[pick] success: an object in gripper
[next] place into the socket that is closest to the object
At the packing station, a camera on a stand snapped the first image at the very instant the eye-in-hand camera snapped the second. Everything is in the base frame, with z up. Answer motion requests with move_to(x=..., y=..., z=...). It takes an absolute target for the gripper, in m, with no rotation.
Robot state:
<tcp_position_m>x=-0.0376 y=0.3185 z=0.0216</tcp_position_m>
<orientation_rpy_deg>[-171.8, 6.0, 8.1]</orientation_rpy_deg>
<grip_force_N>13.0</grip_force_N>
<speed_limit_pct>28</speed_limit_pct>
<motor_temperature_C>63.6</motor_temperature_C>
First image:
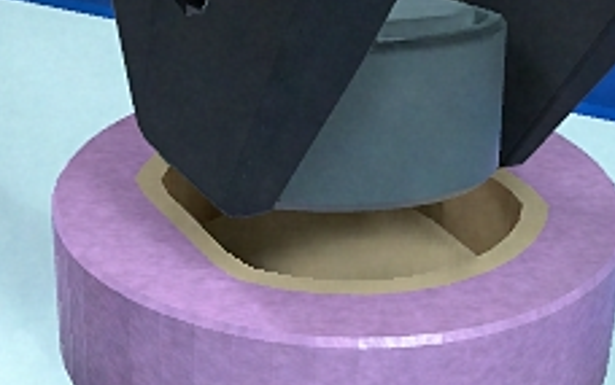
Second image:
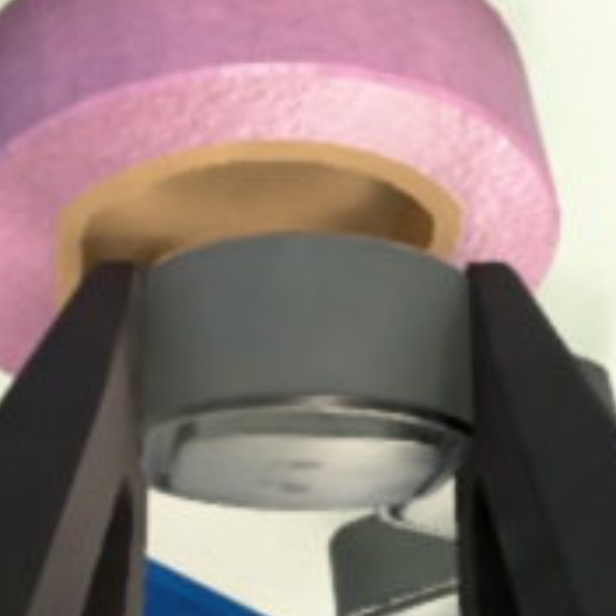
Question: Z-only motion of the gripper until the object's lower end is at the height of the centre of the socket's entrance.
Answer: move_to(x=-0.0376, y=0.3185, z=0.0178)
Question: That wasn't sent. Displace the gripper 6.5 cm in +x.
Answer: move_to(x=0.0274, y=0.3185, z=0.0216)
